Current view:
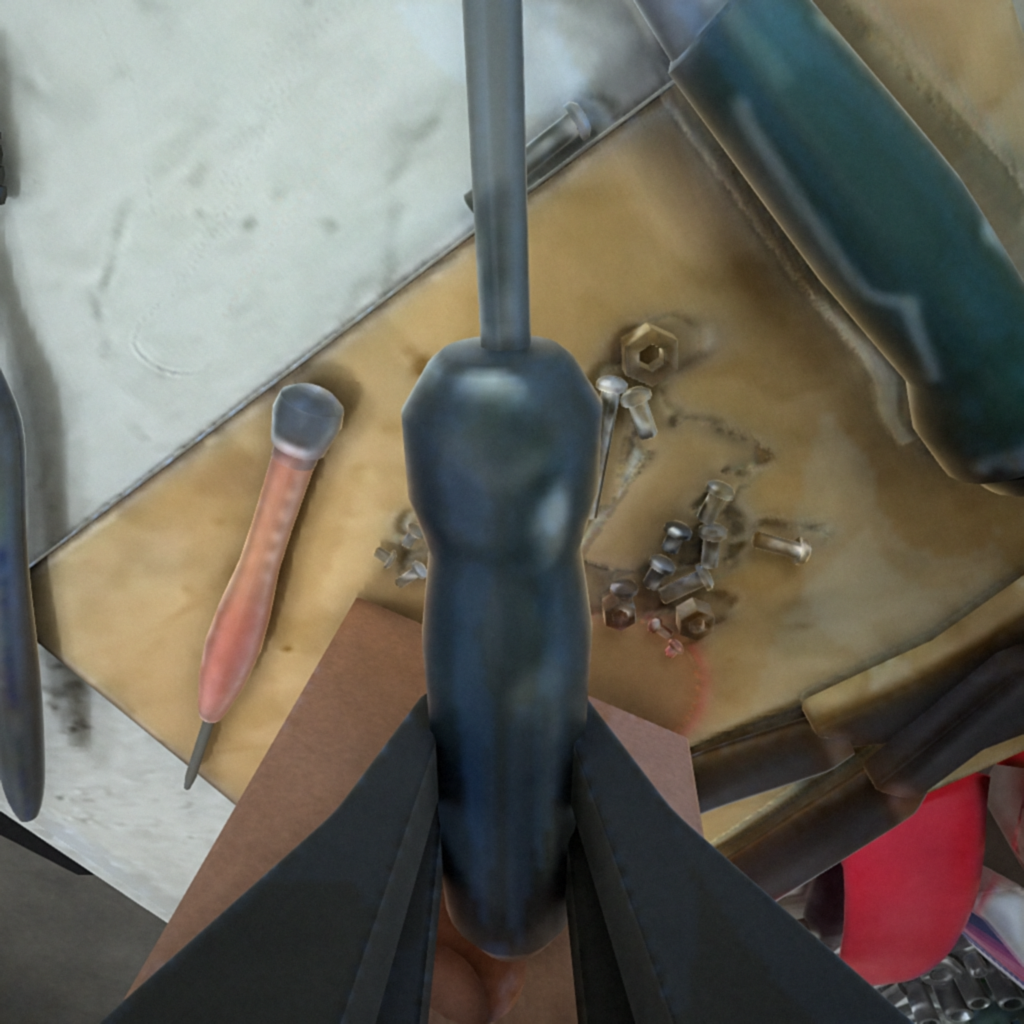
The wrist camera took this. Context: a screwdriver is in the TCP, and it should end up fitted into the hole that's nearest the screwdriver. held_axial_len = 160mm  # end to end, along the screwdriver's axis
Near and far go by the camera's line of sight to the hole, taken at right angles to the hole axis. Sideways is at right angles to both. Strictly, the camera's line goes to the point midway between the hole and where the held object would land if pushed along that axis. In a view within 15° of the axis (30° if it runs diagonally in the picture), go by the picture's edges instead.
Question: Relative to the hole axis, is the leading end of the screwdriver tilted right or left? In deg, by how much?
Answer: 22 degrees right
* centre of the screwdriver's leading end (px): (512, 918)
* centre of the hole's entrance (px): (466, 951)
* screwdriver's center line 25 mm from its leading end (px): (510, 795)
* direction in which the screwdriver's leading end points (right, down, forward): [0.01, 0.90, 0.44]
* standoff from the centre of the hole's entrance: 10 mm
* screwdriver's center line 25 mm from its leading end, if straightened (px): (586, 808)
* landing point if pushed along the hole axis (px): (486, 957)
